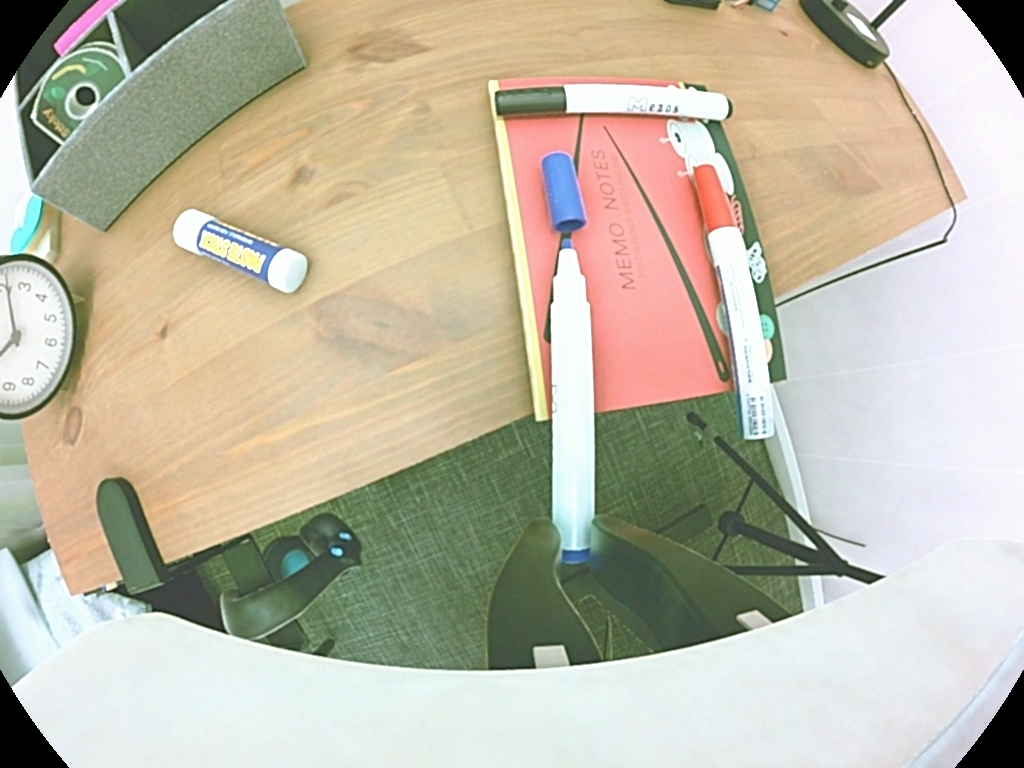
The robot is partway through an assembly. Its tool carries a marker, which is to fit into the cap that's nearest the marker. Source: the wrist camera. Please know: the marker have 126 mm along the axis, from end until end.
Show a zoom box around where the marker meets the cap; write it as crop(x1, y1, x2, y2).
crop(500, 200, 610, 310)
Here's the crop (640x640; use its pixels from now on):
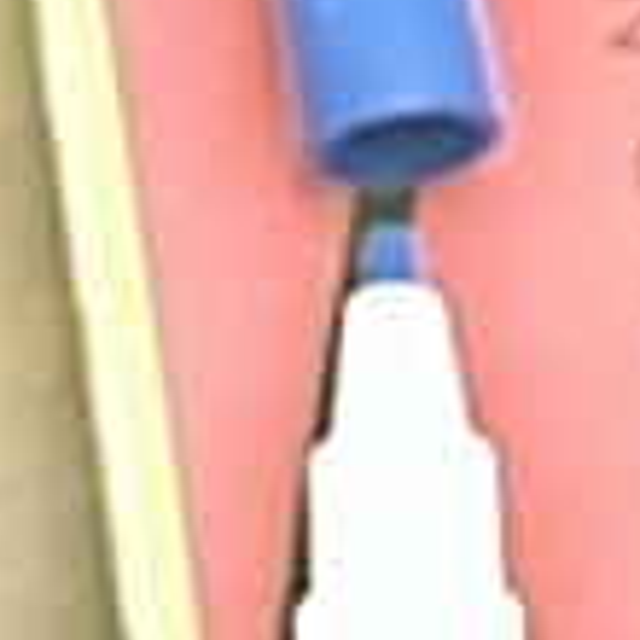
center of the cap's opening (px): [405, 148]
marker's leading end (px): [389, 234]
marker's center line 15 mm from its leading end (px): [399, 423]
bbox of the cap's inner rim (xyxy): [321, 111, 487, 183]
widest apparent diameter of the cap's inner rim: 167 px
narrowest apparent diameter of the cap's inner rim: 68 px
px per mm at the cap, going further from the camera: 5.6
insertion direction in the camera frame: [-0.13, -0.99, 0.06]
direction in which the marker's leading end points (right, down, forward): [0.00, -0.99, 0.16]
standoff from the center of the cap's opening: 7.4 mm
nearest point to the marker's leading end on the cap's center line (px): [422, 239]
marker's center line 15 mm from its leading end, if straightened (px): [424, 431]
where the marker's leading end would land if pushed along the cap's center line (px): [372, 143]

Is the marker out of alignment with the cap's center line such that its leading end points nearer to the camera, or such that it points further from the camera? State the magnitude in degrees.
7 degrees further

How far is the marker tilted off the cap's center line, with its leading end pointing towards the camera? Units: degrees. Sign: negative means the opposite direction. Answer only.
-7

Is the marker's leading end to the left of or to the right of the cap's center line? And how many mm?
2.3 mm left

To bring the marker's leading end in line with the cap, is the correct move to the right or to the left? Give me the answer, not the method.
right

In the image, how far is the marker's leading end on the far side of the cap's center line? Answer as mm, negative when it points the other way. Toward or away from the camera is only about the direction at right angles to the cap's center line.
-1.9

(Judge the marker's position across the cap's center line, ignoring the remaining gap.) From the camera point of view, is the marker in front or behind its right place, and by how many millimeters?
In front, 1.9 mm
